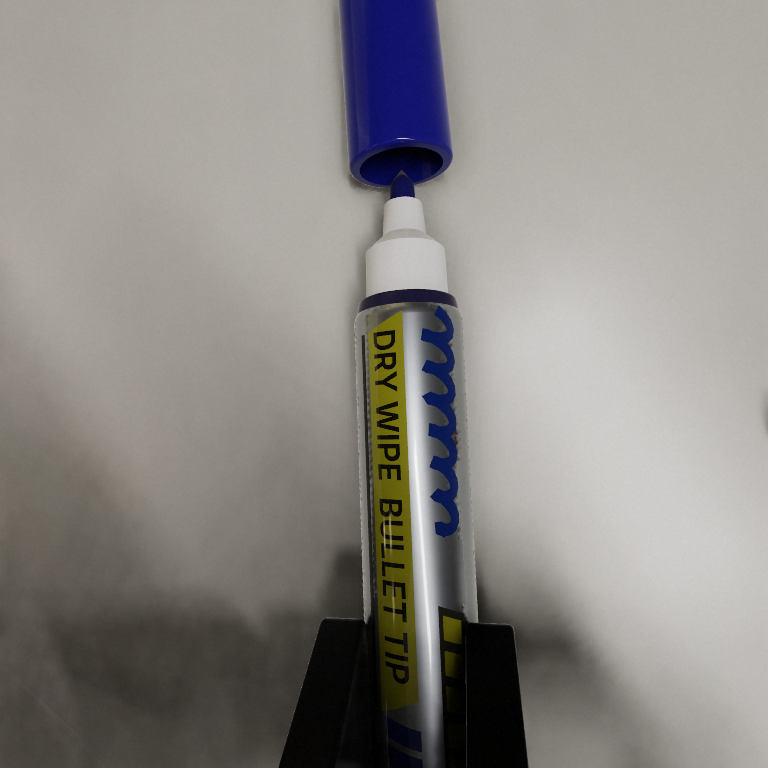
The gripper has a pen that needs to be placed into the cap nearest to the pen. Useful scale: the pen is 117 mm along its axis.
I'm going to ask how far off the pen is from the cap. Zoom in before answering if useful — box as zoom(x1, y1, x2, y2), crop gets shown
zoom(290, 140, 510, 360)
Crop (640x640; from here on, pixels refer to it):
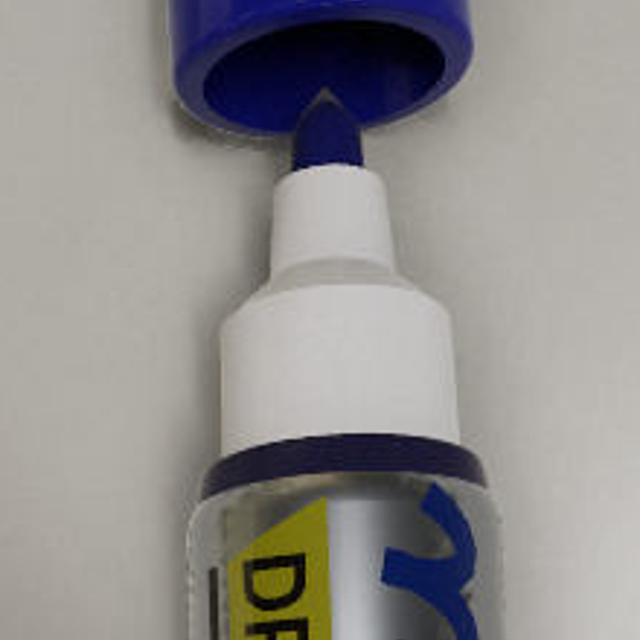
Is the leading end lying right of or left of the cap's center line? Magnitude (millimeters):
0 mm
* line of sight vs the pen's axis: 59.9°
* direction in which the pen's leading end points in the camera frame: [-0.04, -1.00, 0.07]
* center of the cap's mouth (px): (323, 80)
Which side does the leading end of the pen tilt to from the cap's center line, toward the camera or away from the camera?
away
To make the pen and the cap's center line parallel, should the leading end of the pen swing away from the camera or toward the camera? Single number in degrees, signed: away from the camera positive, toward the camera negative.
-6.8
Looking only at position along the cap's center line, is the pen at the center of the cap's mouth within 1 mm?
yes
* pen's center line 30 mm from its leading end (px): (344, 551)
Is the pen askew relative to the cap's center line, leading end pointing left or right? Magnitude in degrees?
right, 2.4°
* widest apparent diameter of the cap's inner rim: 243 px
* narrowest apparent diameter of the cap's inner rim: 108 px
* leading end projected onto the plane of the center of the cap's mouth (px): (324, 82)
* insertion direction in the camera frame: [-0.09, -1.00, -0.04]
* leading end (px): (324, 86)
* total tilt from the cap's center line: 7.2°
